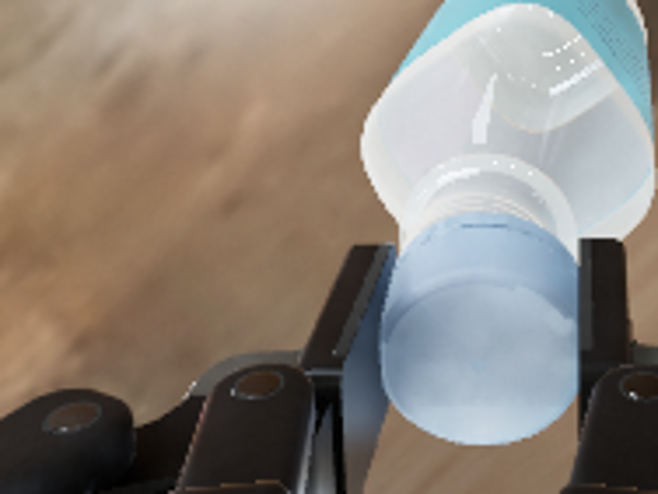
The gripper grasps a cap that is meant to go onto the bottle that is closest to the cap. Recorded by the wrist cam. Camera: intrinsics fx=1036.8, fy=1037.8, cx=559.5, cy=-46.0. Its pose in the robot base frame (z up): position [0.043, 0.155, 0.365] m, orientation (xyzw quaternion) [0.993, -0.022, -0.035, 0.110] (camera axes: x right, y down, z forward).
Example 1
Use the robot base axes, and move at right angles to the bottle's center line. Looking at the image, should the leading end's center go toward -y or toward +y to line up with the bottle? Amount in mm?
-y, 2.7 mm

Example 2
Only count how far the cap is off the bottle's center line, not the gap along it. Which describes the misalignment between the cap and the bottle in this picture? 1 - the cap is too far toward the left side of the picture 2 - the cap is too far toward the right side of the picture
2

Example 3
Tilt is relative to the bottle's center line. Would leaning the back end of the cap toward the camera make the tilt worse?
No

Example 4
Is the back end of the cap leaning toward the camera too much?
No

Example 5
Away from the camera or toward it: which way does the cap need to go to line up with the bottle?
away

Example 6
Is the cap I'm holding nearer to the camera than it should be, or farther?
It's nearer than it should be.

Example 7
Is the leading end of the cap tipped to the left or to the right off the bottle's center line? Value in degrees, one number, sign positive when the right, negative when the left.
-5

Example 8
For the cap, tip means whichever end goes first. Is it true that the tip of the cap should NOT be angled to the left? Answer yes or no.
yes

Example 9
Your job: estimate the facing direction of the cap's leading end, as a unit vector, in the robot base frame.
[-0.05, 0.09, -0.99]

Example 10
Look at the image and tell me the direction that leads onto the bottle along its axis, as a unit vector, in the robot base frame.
[0.00, 0.00, -1.00]

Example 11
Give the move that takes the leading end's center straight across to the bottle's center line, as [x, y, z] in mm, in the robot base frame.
[-3.4, -2.7, 0.0]

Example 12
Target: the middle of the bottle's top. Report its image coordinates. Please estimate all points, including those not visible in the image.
(474, 286)

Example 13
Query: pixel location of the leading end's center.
(487, 296)

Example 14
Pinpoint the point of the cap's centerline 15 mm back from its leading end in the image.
(480, 361)

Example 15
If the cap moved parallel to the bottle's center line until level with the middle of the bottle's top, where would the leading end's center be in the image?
(493, 271)
